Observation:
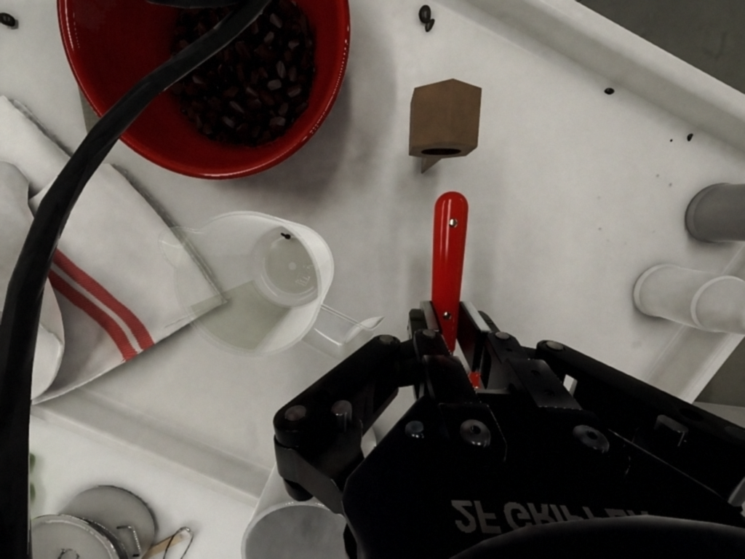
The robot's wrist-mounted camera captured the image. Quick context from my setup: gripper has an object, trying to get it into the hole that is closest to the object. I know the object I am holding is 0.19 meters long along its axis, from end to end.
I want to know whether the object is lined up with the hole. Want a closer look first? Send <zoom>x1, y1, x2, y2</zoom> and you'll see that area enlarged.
<zoom>340, 90, 590, 340</zoom>
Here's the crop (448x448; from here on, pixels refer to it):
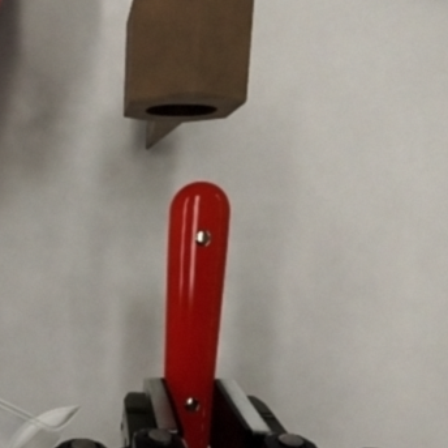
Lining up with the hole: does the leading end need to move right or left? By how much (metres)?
0.0070 m left
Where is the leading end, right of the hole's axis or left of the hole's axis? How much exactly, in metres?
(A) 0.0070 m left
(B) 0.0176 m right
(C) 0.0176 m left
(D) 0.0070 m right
D
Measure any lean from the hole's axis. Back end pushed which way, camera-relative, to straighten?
Away from the camera.
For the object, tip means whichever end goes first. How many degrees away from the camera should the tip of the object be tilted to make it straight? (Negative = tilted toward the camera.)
-3°
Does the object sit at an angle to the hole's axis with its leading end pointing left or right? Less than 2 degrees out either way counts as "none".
none
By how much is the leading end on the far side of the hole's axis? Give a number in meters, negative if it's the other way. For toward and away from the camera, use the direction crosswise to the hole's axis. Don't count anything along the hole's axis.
-0.0052
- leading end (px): (201, 181)
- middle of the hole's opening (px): (181, 110)
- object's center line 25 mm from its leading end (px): (195, 267)
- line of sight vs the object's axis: 81 degrees
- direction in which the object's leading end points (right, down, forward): [0.03, -0.99, -0.14]
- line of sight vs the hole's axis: 77 degrees
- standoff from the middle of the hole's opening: 0.0210 m
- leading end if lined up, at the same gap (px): (177, 183)
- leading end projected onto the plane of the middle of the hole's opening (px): (206, 105)
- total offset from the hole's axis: 0.0087 m
